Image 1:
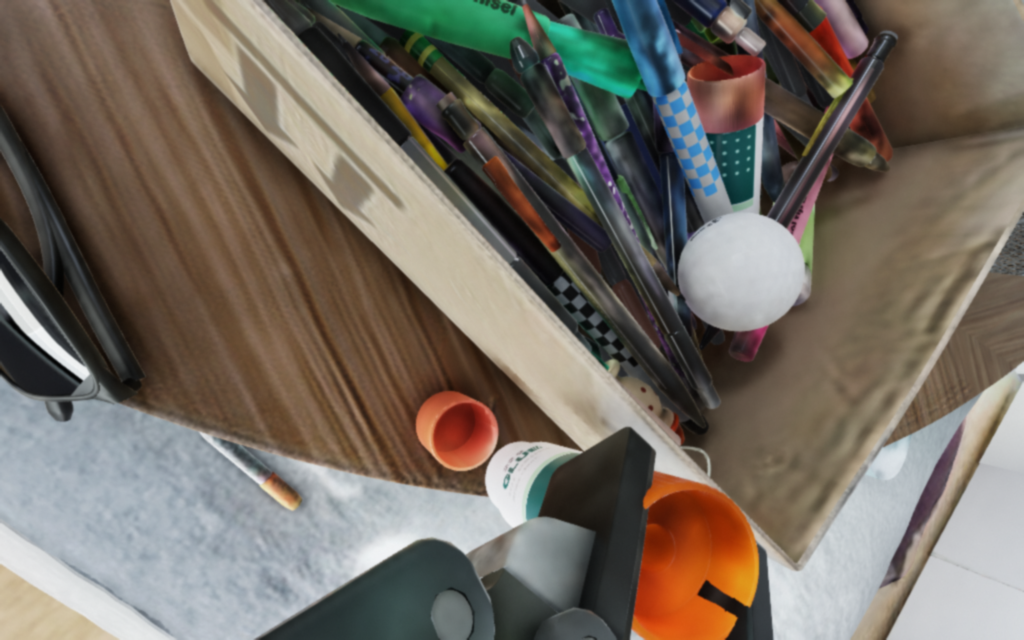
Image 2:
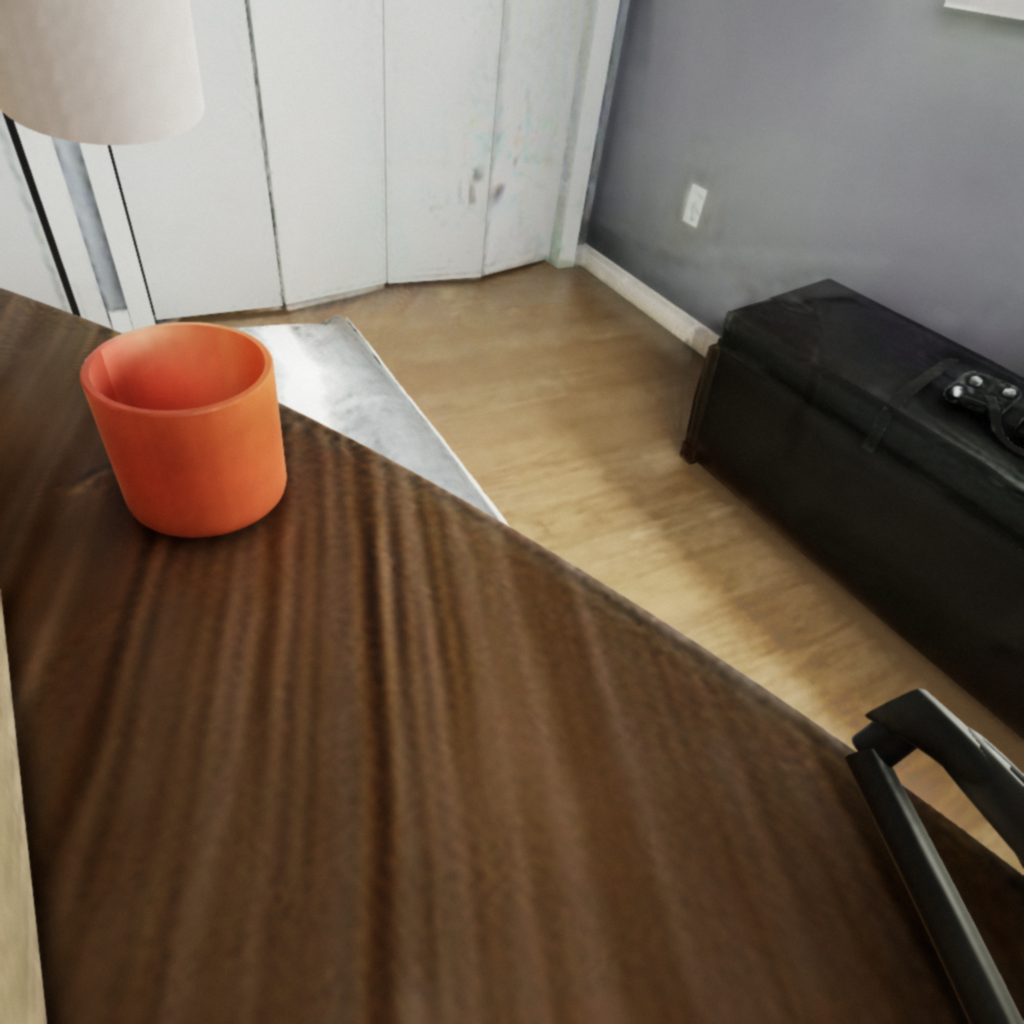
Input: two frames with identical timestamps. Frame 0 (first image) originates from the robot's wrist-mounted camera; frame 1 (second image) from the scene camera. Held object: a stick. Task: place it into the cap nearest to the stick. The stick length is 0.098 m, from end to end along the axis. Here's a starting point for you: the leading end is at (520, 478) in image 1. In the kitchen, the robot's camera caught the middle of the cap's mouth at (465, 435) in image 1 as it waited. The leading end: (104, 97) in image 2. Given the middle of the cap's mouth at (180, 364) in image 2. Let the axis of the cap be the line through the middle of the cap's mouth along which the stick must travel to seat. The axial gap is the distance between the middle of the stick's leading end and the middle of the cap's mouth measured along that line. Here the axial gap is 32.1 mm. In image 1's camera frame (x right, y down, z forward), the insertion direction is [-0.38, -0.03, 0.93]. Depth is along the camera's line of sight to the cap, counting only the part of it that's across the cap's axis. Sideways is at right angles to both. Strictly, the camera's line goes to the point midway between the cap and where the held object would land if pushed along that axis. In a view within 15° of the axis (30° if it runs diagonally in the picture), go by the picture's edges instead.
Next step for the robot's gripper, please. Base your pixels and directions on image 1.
Tilt the stick's rear end 7° right and 9° down in the image, pivoting on its leading end. Move the stick 8.6 mm left and 7.8 mm up in the image. Then slide it straight in.
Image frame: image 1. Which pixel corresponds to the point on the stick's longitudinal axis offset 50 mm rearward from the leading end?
(578, 508)
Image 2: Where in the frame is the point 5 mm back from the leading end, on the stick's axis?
(92, 53)
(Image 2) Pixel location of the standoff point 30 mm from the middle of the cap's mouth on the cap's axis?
(128, 144)
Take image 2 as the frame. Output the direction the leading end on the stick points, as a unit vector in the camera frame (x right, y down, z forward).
[-0.21, 0.58, 0.78]
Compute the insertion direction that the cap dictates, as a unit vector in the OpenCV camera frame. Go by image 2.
[-0.13, 0.72, 0.68]
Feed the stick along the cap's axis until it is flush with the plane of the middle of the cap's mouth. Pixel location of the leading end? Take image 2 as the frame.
(161, 327)
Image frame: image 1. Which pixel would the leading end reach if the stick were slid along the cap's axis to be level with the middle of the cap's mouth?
(487, 454)
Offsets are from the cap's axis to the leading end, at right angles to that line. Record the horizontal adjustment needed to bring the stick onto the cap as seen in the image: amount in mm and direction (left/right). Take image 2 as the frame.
1.5 mm right
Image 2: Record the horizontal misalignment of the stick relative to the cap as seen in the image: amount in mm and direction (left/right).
1.5 mm left
